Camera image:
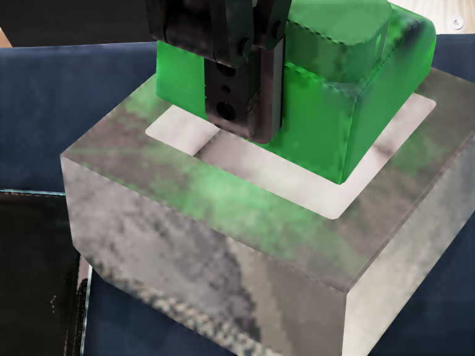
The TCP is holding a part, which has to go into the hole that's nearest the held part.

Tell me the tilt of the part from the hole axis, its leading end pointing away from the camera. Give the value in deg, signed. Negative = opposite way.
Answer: 4
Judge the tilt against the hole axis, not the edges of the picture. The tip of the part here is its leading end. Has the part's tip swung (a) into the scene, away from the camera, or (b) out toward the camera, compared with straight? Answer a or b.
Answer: a
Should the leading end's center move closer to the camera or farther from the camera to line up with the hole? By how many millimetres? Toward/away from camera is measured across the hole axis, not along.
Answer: closer, 7.7 mm
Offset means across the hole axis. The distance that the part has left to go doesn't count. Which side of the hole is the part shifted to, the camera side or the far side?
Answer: The far side, 7.7 mm.
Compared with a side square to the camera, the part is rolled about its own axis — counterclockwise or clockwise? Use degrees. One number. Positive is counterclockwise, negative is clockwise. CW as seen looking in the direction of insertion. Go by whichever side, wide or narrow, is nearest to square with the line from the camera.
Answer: -23
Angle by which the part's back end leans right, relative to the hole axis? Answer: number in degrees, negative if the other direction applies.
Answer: 5
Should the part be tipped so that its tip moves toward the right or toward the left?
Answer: Its tip should move toward the right.
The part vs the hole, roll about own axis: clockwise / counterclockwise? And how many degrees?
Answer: counterclockwise, 3°
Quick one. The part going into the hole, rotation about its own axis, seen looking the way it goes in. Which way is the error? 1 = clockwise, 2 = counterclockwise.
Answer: 2
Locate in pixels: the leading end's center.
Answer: (294, 84)
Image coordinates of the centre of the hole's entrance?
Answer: (291, 117)
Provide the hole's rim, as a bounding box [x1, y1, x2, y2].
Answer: [140, 30, 438, 221]
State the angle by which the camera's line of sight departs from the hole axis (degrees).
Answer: 50°
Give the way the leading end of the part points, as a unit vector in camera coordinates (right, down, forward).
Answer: [-0.08, 0.68, 0.73]
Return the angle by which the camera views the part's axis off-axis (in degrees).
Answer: 48°
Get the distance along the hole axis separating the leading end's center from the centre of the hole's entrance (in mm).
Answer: 7.2 mm
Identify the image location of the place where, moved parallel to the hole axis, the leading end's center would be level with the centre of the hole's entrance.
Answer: (293, 101)
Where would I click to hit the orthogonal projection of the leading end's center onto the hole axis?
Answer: (292, 99)
